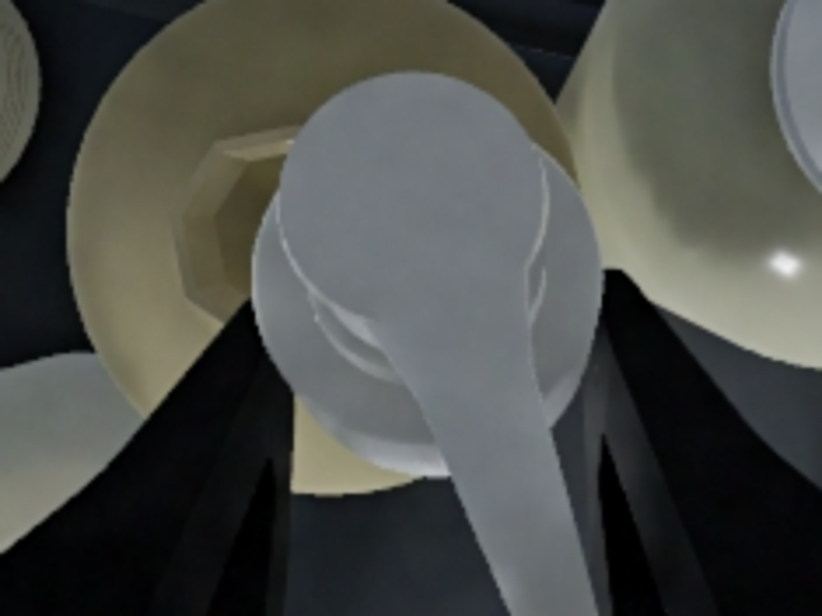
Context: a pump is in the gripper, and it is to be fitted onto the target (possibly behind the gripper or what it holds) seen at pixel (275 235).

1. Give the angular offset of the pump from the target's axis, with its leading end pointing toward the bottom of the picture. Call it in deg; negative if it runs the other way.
17

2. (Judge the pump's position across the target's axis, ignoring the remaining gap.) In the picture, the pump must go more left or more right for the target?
More left

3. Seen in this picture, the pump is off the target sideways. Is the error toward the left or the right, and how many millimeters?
Toward the right, 18 mm

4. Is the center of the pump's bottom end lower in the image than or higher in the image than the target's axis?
Lower

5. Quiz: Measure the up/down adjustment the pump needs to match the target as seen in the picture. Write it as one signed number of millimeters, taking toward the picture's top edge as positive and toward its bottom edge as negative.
+8 mm

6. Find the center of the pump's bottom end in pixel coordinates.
[436, 324]

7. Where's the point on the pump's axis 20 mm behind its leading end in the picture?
[425, 270]

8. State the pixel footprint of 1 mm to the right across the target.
9.2

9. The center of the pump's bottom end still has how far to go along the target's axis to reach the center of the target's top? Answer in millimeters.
Hard to tell when looking along the axis: roughly 10 to 25 mm. A look from the side would help.

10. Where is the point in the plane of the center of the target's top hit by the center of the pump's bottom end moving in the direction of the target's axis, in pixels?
[442, 314]

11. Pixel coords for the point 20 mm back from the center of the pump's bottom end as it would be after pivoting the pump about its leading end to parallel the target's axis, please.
[424, 344]
